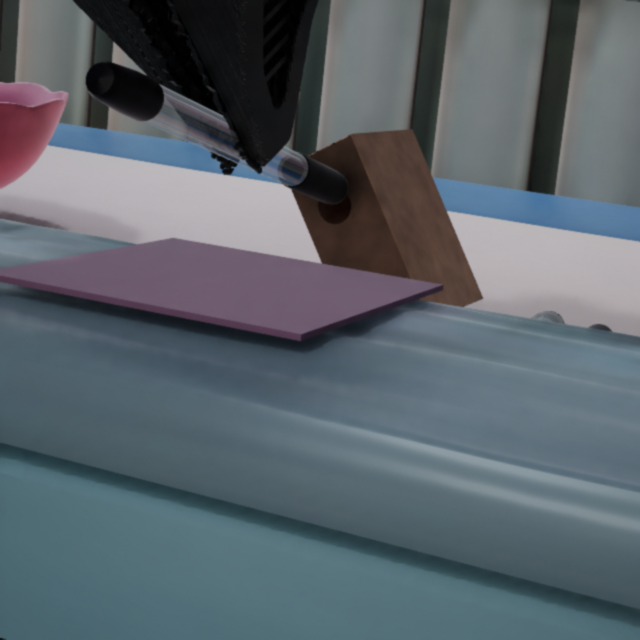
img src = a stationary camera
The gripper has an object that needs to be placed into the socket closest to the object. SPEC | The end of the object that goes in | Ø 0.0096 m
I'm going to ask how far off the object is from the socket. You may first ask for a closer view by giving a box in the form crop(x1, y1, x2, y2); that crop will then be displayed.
crop(250, 130, 390, 270)
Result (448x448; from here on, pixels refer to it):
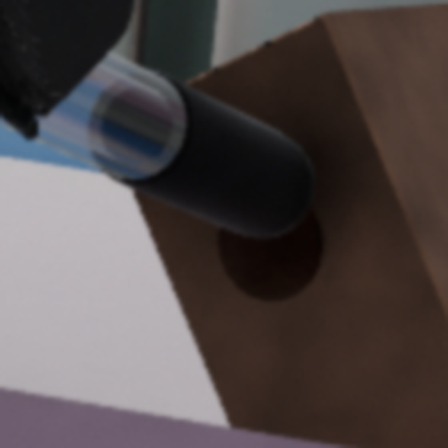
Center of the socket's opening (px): (270, 243)
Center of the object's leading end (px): (271, 189)
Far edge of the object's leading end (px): (224, 196)
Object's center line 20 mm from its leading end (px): (179, 145)
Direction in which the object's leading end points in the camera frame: [0.40, 0.10, 0.91]
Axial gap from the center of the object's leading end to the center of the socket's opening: 1.1 mm
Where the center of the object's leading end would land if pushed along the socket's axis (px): (277, 188)
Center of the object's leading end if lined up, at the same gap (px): (265, 244)
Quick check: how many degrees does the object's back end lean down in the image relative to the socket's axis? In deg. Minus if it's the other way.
-14
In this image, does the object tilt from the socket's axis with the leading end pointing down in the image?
Yes
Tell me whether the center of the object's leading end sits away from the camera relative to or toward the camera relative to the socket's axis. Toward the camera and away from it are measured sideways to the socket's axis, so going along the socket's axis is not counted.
Toward
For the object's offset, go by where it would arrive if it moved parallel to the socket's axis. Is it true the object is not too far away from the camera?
Yes
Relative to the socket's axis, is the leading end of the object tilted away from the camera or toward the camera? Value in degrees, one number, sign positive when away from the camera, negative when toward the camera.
+4
